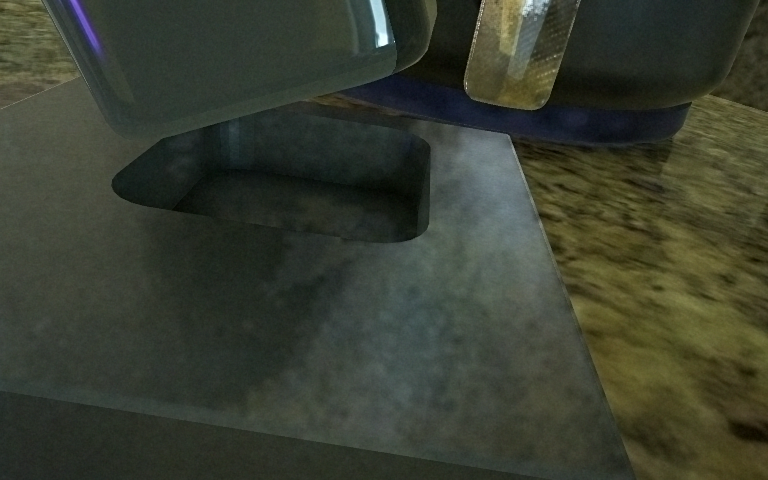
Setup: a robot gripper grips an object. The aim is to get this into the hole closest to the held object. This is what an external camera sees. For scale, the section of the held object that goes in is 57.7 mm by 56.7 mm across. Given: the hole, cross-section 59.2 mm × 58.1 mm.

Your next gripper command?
Swing the object's rear end 23° right and 7° to the near side, pivoting on its leading end. Then push it straight in.
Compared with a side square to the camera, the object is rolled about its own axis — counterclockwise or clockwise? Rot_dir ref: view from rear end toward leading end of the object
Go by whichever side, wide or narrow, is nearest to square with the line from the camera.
Clockwise
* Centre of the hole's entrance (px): (297, 158)
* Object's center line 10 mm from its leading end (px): (284, 28)
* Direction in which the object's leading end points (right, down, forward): [0.27, 0.85, 0.44]
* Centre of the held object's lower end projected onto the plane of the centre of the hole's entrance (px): (297, 158)
